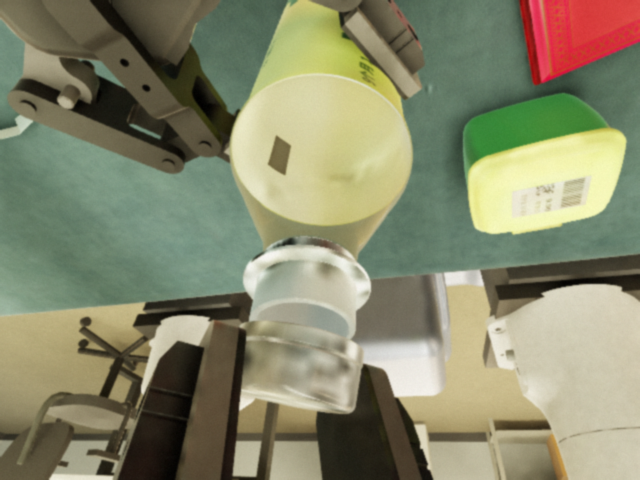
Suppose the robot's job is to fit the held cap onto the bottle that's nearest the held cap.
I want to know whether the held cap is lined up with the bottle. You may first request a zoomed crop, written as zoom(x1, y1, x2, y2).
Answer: zoom(170, 230, 360, 420)
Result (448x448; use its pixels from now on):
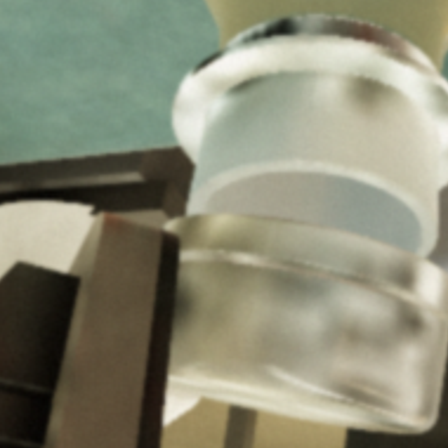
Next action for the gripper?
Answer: Swing the held cap's back end 6° right and 12° toward the camera, pivoting on its leading end. Move the held cap 1.8 mm away from the camera. Then slide it straight on.
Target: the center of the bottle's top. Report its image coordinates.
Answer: (311, 232)
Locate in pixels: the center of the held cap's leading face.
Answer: (308, 262)
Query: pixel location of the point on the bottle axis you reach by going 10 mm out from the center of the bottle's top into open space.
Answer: (301, 332)
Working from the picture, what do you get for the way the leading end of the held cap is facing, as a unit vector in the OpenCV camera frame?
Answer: [0.18, -0.86, 0.48]
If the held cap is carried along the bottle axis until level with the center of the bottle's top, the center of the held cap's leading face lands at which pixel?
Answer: (312, 223)
